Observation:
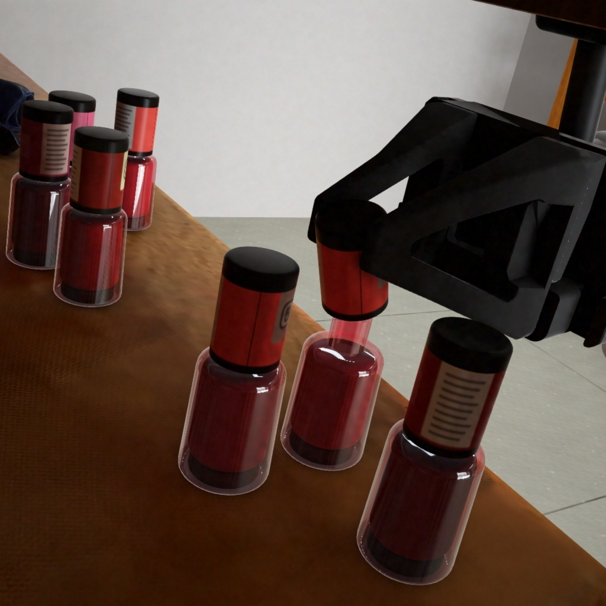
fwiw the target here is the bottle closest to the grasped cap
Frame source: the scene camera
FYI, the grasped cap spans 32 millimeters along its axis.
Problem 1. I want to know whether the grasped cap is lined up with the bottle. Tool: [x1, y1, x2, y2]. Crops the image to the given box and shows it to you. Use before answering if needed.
[260, 200, 430, 370]
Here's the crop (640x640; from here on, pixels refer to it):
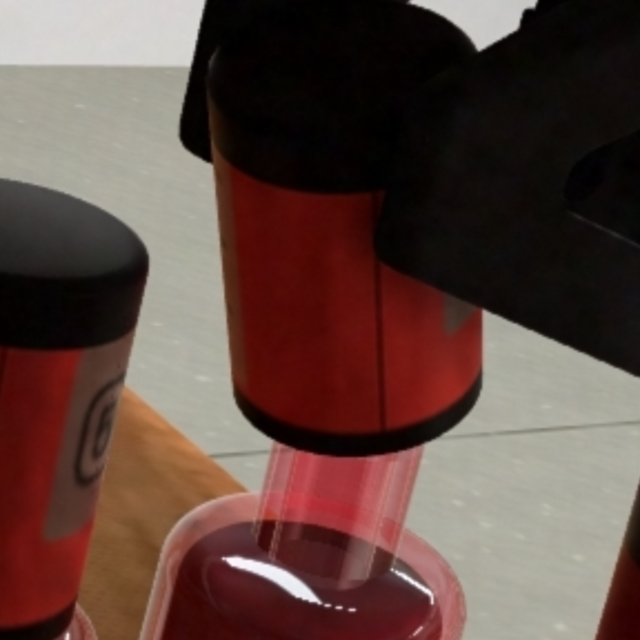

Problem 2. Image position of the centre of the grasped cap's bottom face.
(357, 378)

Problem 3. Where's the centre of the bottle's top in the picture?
(352, 427)

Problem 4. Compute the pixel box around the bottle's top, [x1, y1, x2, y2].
[278, 394, 426, 461]

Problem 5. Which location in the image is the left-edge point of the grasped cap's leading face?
(234, 370)

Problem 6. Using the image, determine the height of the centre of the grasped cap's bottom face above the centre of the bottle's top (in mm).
4 mm

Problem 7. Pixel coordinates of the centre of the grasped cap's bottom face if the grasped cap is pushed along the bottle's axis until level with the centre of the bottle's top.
(345, 425)

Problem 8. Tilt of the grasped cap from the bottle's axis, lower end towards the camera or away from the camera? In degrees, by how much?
away, 16 deg

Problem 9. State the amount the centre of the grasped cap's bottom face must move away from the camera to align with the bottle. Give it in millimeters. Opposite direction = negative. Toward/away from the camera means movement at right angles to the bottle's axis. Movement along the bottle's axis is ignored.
0

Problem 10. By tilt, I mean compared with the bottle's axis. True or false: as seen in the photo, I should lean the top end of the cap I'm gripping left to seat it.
False

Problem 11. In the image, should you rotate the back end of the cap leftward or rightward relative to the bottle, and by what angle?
Rightward, 13°

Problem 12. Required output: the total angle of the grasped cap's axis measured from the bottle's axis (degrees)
21 deg
